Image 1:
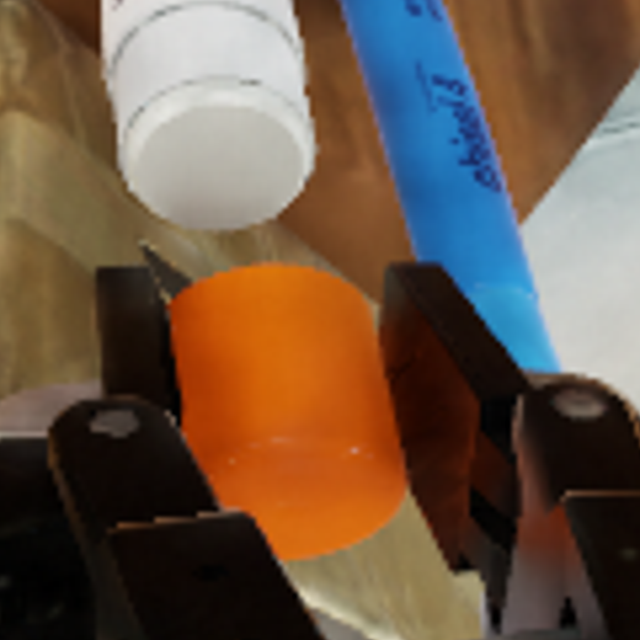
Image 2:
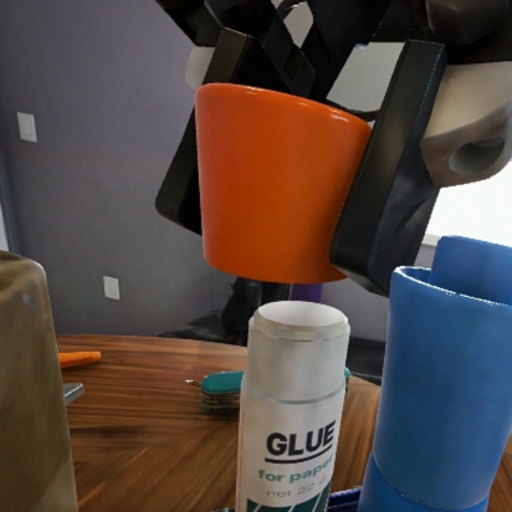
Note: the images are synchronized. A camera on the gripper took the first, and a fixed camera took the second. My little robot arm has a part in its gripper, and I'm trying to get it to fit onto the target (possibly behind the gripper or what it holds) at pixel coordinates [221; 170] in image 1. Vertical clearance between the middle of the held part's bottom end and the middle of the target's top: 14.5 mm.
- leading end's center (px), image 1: [261, 333]
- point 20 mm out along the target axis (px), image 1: [235, 283]
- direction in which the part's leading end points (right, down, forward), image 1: [-0.01, -0.75, 0.66]
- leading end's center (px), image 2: [287, 260]
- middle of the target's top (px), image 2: [304, 311]
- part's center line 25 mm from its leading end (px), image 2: [290, 112]
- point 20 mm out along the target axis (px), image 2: [311, 231]
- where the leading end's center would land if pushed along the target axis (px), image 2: [281, 330]
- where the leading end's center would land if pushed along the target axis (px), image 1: [250, 252]
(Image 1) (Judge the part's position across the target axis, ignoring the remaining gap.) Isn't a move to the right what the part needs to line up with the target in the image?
No
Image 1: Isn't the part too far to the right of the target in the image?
Yes
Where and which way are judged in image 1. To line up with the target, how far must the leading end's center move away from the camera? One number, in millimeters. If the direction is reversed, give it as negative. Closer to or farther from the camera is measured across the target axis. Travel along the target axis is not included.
-14.6
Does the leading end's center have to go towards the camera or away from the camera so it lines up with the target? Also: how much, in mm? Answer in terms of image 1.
towards, 14.6 mm
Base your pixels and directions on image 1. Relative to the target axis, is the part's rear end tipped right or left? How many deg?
0°
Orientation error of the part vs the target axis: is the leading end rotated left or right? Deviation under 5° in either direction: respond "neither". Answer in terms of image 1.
neither
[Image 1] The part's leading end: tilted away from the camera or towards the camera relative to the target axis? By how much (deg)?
towards, 7°
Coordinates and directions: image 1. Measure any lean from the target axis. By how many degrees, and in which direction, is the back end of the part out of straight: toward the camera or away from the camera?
7°, away from the camera
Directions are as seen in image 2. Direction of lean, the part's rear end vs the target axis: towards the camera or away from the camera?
towards
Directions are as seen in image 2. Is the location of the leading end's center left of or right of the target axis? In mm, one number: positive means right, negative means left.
-4.4
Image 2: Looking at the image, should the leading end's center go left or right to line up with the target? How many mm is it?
right, 4.4 mm
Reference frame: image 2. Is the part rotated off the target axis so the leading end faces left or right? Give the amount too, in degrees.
right, 2°
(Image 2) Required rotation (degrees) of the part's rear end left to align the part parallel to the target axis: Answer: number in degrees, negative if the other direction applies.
-2
